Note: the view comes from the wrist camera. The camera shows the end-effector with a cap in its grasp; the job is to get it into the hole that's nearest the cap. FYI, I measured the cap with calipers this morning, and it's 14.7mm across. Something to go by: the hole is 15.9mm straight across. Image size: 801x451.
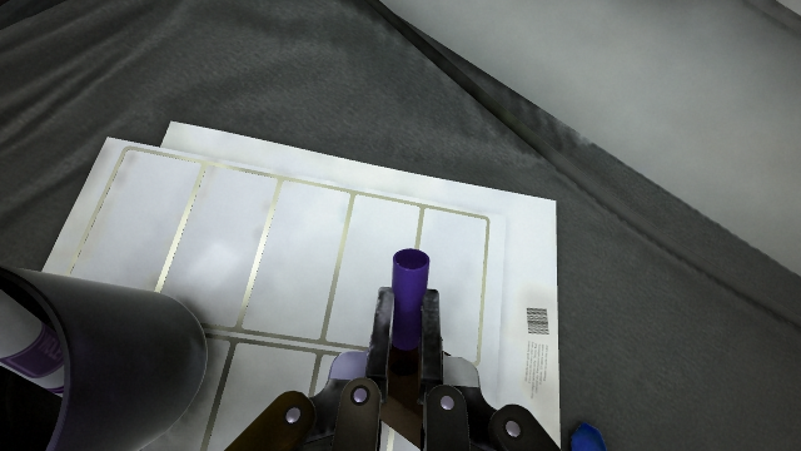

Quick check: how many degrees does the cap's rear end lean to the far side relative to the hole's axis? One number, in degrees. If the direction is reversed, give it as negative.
+5.6

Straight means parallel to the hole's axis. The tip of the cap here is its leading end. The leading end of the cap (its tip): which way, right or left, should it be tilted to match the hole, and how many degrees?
Right, 4.3°

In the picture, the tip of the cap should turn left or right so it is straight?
right

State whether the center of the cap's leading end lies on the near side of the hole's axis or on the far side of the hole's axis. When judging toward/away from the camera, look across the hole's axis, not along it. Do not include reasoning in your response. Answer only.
Far side
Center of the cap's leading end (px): [405, 337]
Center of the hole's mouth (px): [404, 358]
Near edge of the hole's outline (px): [404, 375]
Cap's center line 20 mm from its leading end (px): [407, 304]
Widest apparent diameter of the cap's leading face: 32 px
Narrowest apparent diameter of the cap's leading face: 26 px
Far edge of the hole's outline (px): [403, 342]
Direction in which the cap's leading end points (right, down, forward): [-0.04, 0.86, 0.51]
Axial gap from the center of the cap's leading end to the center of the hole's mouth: 3.8 mm
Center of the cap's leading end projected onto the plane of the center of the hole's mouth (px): [405, 342]
